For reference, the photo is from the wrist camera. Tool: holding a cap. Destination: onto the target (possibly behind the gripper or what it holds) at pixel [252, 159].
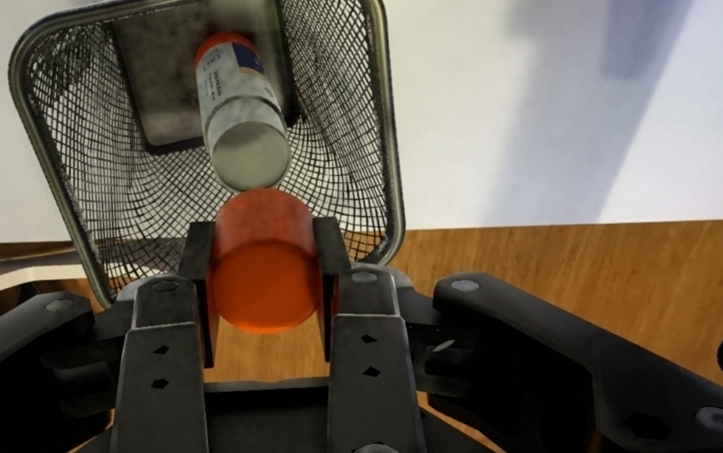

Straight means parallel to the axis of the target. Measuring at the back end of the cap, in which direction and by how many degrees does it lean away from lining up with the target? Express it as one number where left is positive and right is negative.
+5.9°
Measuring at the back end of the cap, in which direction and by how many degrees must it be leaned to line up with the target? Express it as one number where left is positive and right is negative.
-5.9°
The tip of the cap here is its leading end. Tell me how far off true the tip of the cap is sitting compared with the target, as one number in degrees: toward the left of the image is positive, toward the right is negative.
-5.9°
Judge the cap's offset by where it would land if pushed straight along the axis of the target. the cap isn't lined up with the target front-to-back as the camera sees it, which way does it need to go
forward, toward the camera
